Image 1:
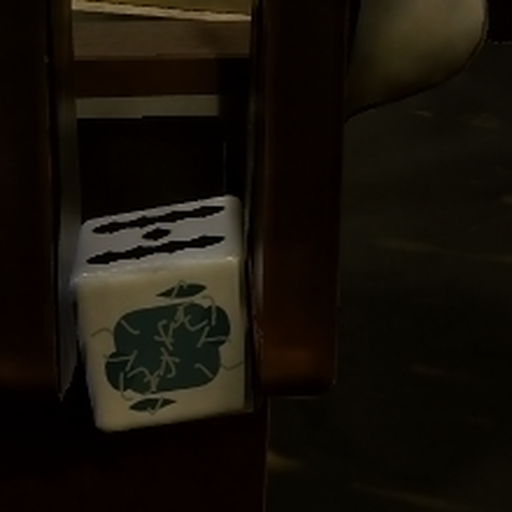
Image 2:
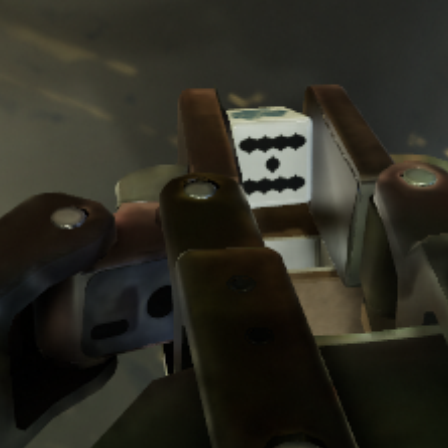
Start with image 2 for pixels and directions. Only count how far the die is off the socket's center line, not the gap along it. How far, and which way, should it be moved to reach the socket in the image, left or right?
4.5 mm right

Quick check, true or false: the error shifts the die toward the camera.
False

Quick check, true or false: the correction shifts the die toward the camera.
True
